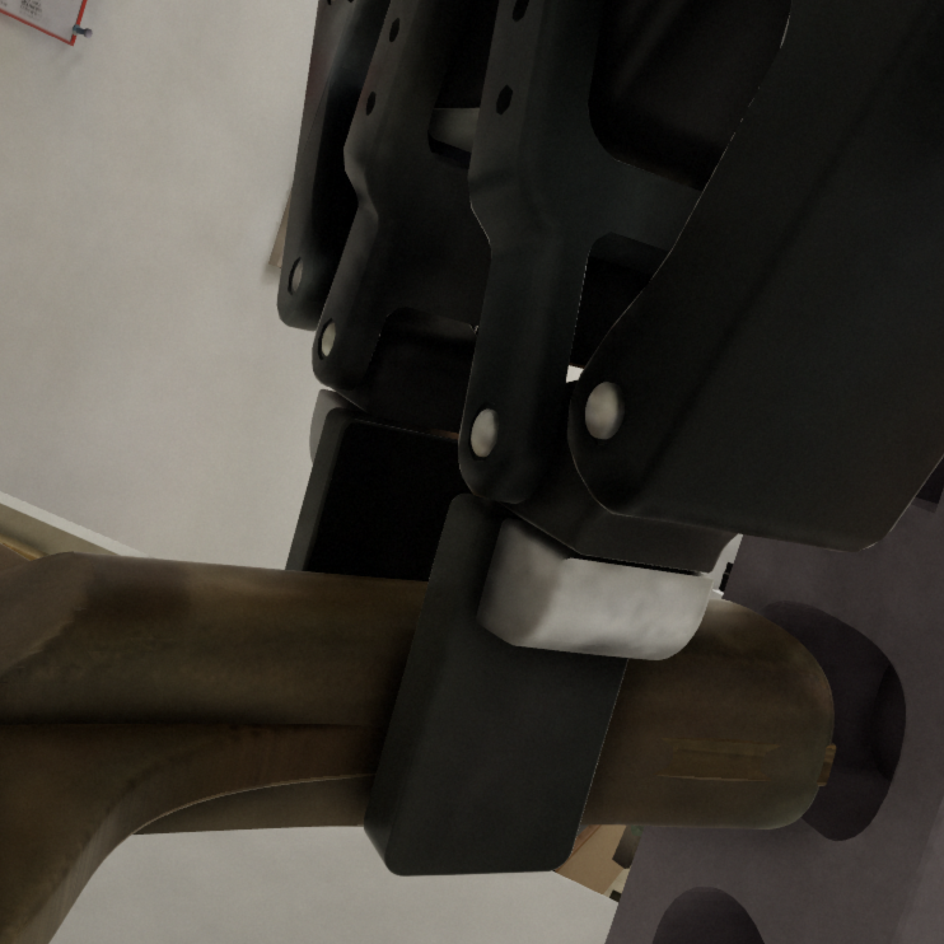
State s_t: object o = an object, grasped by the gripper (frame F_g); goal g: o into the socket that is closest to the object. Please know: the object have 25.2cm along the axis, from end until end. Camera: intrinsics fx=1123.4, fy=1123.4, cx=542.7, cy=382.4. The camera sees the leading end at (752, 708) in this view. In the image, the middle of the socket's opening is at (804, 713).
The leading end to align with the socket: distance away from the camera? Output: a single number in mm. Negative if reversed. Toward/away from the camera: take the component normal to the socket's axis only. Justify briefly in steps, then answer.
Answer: Leading end at (752, 708), socket at (804, 713)
Gap along the axis ≈ 8.1 mm
Pushed straight in, it lands at (795, 714)
Its miss has a component of 9.3 px further from the camera
Scale that way ≈ 5.03 px/mm
Offset = 9.3 / 5.03 = 1.8 mm
Answer: -1.8
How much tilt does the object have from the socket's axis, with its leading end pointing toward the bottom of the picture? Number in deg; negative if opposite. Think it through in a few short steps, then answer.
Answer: Leading end at (752, 708)
50 mm back along its center line: (427, 700)
If it were straight, that would be at (433, 661)
The difference has a component of 39.4 px toward the bottom of the picture
At about 8.77 px/mm, that's 39.4 / 8.77 = 4.5 mm
Its tail end leans asin(4.5 / 50) = 5° that way, so its leading end points toward the top of the picture
Answer: -5
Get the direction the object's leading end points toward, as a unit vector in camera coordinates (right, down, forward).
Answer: [0.86, 0.16, 0.49]
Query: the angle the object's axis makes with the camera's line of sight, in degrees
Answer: 49°
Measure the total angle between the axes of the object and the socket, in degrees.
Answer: 5°
